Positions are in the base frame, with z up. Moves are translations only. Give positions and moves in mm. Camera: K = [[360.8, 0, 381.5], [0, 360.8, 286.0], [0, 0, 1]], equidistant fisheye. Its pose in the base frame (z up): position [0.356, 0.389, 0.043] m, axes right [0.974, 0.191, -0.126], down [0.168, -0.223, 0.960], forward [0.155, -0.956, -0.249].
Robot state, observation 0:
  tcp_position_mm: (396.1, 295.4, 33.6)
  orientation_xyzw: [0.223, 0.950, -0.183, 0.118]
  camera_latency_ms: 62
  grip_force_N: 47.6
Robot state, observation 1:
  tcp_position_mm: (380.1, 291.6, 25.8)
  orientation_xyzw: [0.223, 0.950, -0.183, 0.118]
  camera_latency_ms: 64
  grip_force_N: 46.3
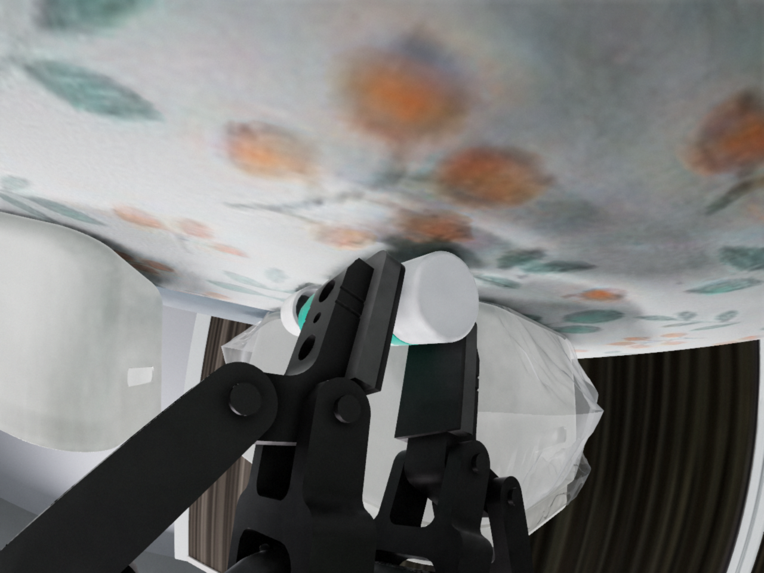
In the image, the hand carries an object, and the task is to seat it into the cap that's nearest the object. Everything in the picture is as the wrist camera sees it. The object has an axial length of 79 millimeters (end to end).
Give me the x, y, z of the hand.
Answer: (380.1, 291.6, 25.8)
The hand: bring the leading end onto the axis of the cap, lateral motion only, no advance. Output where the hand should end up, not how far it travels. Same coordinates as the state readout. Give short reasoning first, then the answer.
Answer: Now at (380.1, 291.6, 25.8)
Move by (2.9, -1.0, -6.9)
x: 380.1 + 2.9 = 383.0
y: 291.6 - 1.0 = 290.6
z: 25.8 - 6.9 = 18.9
Answer: (383.0, 290.6, 18.9)
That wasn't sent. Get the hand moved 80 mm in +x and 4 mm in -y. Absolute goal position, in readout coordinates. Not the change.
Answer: (460.1, 287.6, 25.8)
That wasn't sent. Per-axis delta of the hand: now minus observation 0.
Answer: (-16.0, -3.8, -7.8)
